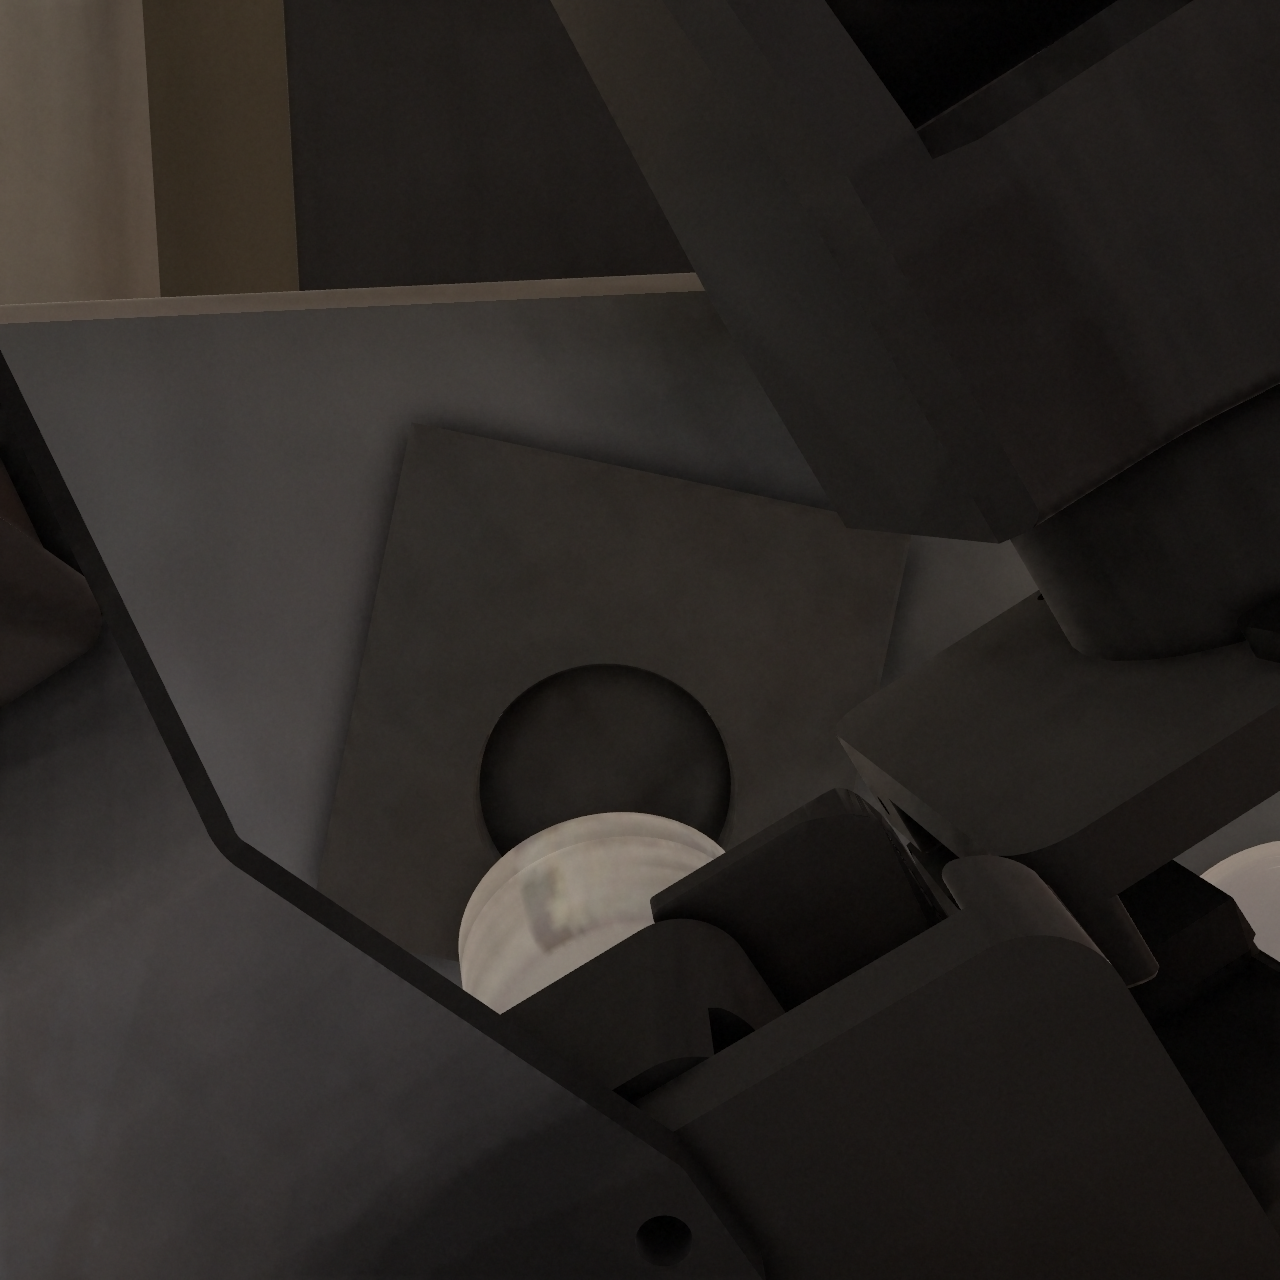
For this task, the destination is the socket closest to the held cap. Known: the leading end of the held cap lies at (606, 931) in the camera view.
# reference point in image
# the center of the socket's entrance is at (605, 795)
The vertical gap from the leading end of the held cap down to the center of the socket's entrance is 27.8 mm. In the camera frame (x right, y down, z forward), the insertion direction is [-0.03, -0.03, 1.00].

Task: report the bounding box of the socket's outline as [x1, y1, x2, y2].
[473, 664, 737, 926]
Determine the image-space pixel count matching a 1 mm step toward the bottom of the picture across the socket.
6.1
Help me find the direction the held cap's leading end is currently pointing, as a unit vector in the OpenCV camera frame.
[-0.17, -0.43, 0.89]
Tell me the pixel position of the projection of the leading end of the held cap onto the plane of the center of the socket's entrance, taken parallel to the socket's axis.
(605, 890)
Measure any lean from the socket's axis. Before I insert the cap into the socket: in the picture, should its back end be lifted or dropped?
Lifted
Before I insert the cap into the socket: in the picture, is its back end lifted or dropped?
Dropped
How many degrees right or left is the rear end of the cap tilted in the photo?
8° right.
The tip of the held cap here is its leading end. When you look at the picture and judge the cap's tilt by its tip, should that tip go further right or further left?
The tip should go further right.
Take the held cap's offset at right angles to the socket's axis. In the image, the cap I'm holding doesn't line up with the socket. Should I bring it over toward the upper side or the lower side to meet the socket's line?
upper
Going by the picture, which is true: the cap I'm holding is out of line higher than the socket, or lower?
lower
